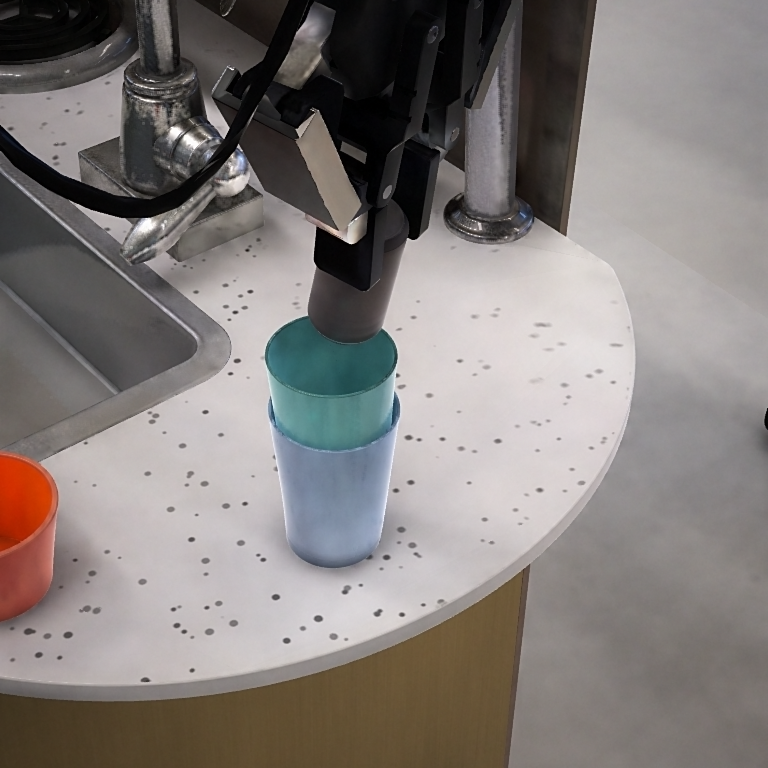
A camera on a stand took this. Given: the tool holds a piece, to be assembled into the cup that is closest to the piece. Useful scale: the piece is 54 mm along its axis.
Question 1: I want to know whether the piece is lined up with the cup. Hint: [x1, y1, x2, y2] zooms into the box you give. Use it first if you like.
[220, 200, 520, 500]
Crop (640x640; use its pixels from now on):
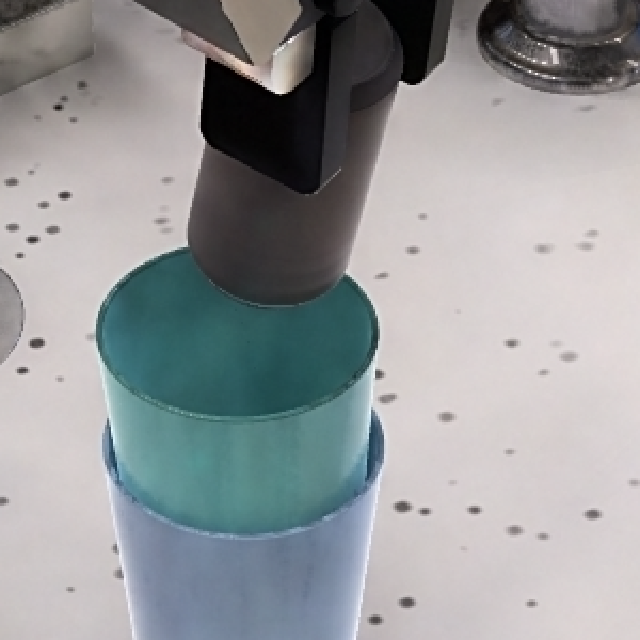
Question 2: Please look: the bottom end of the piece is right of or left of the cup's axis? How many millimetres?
5 mm right
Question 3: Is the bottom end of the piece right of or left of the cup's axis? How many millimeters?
5 mm right
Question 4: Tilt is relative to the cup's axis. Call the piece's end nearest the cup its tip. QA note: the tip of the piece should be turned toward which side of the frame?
Right
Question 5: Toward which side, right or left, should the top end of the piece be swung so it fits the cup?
left
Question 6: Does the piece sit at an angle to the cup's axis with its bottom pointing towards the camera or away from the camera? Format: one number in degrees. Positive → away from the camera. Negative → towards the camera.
11.6
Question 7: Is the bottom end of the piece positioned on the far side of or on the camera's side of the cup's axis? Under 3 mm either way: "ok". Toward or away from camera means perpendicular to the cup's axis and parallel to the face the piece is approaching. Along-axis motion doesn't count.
far side
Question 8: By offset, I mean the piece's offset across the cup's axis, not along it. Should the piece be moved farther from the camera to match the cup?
No
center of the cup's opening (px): (238, 329)
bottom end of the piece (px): (265, 255)
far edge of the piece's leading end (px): (267, 200)
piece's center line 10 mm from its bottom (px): (274, 216)
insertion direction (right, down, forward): [-0.01, 0.77, 0.64]
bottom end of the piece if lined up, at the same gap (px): (237, 284)
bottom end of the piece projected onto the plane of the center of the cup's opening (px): (265, 300)
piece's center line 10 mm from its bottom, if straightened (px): (265, 208)
